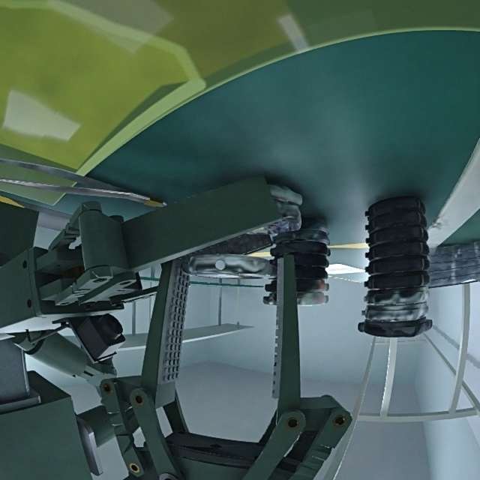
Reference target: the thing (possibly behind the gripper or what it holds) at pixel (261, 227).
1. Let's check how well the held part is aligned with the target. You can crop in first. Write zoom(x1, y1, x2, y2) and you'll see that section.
zoom(50, 80, 330, 360)
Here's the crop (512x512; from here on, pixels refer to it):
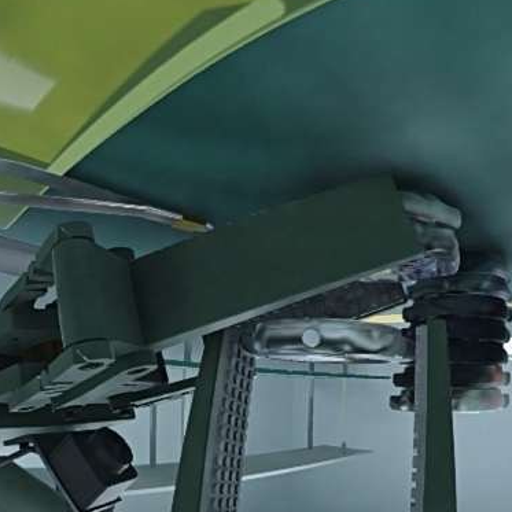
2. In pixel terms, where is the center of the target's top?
(385, 268)
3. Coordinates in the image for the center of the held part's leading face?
(329, 328)
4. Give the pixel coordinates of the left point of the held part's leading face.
(258, 325)
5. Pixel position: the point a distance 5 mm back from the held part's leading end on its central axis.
(328, 345)
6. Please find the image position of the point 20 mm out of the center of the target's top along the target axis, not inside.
(385, 330)
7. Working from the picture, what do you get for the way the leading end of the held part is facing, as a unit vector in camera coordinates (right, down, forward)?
[0.03, -0.98, 0.21]
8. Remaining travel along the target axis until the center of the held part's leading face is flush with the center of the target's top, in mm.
20.4 mm
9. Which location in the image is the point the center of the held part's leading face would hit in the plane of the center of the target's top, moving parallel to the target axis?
(331, 262)
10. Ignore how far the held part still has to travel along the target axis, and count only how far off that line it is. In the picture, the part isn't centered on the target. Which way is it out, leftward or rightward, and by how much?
Leftward, 17.2 mm
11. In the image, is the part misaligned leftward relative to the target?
Yes
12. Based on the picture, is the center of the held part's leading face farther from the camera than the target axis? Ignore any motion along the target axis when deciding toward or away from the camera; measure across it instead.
No
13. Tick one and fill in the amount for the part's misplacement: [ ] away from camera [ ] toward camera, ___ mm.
Toward camera, 6.6 mm
